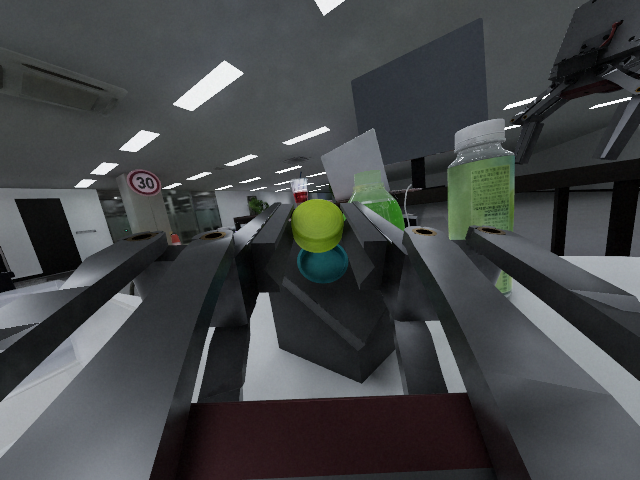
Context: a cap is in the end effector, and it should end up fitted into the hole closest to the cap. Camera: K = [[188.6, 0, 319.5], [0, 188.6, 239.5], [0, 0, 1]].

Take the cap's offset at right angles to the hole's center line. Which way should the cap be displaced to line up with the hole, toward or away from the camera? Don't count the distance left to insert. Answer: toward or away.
toward
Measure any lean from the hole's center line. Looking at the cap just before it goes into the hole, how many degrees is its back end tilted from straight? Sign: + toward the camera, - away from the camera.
+8°
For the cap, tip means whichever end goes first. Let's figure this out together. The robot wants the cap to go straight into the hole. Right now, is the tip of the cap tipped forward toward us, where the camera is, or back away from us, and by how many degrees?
Back away from us, 8 degrees.
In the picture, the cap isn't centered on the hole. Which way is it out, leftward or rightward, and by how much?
Leftward, 4 mm
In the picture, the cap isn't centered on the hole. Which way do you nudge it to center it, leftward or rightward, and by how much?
Rightward, 4 mm
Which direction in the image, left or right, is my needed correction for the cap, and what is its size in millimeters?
Right, 4 mm
